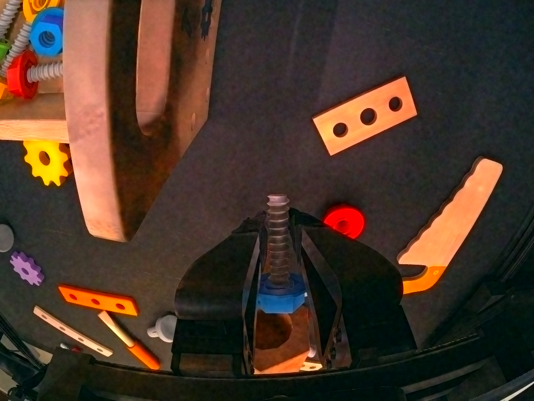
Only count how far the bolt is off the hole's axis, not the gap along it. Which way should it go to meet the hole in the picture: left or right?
Left

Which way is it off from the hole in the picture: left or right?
Right

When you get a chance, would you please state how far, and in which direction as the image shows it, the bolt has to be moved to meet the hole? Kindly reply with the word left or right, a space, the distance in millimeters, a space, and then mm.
left 6.0 mm

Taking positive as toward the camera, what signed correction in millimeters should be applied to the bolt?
+2.4 mm

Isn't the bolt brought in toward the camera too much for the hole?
No

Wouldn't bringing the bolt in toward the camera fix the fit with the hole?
Yes

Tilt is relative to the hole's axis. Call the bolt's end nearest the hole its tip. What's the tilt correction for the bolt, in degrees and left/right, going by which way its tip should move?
12° left

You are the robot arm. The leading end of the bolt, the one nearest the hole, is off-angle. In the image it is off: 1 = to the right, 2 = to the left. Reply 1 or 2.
1

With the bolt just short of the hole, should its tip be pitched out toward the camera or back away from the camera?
Back away from the camera
